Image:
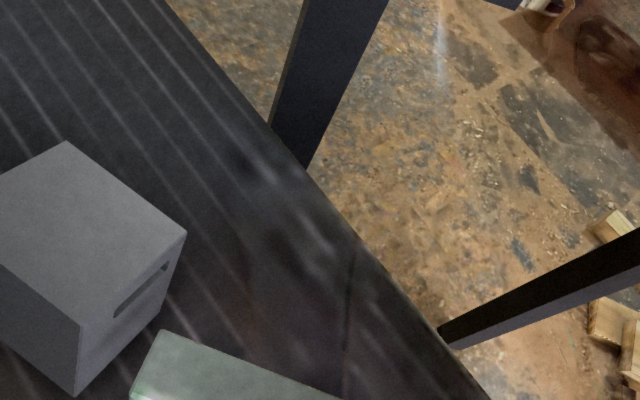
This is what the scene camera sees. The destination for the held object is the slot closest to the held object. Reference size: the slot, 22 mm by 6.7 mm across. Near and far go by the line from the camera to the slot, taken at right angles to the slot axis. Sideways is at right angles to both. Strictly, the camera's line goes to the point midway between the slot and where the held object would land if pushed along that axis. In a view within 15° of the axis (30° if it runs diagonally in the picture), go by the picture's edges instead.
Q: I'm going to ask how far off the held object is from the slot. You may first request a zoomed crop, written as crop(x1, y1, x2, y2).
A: crop(0, 60, 340, 400)
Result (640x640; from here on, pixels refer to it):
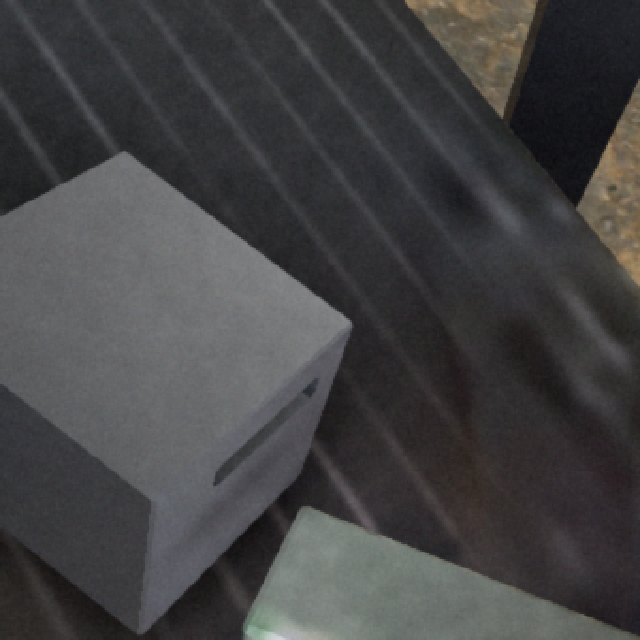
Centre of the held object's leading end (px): (269, 566)
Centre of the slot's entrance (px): (269, 429)
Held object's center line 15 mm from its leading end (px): (363, 603)
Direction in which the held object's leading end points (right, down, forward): [-0.93, -0.38, -0.04]
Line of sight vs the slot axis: 76 deg
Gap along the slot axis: 13 mm
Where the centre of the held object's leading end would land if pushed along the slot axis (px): (202, 514)
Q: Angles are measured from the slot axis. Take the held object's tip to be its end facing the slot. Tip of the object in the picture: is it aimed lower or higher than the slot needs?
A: lower
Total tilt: 15 deg
